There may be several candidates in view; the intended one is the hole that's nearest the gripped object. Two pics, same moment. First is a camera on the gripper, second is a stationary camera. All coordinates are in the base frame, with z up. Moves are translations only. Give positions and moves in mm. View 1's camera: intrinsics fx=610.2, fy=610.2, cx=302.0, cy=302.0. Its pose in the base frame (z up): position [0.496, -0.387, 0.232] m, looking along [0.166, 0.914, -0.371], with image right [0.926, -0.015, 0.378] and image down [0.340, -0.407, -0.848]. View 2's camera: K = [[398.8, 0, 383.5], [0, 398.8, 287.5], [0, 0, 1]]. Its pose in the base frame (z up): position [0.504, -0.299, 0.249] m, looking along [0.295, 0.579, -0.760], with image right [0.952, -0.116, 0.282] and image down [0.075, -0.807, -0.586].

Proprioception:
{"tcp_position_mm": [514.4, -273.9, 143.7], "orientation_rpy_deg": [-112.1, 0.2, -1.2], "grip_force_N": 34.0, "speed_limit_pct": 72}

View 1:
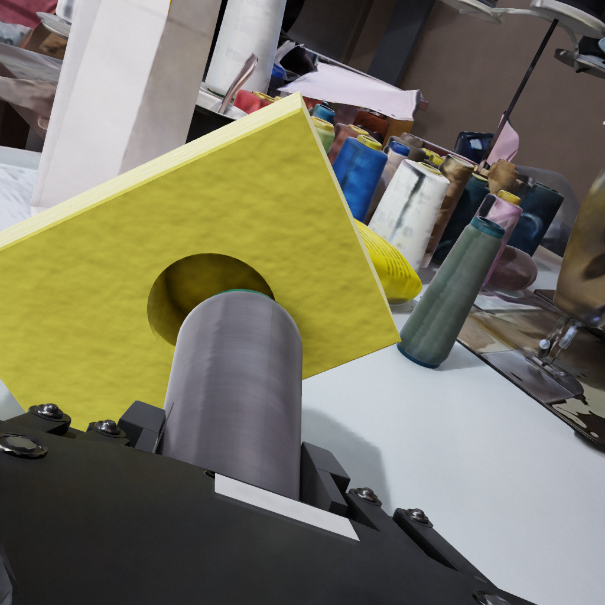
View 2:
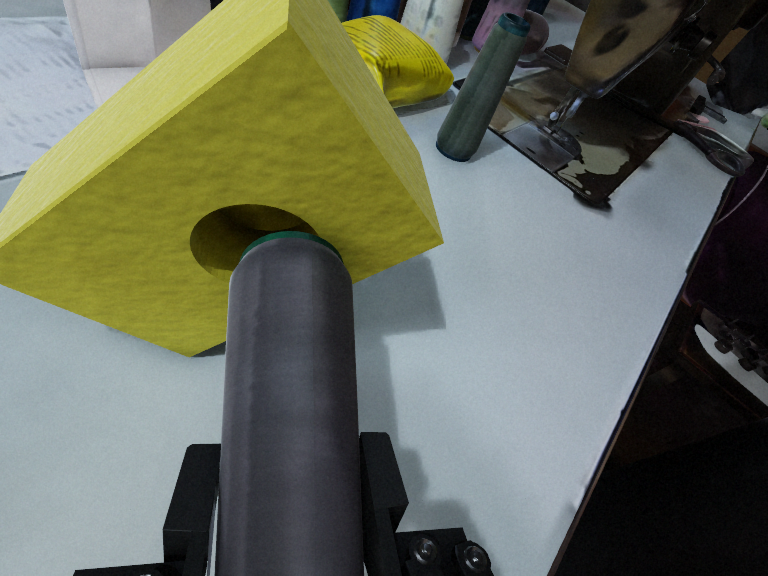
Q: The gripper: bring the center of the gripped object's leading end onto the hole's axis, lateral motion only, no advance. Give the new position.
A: [503.1, -273.9, 147.1]
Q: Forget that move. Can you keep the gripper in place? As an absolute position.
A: [514.4, -273.9, 143.7]
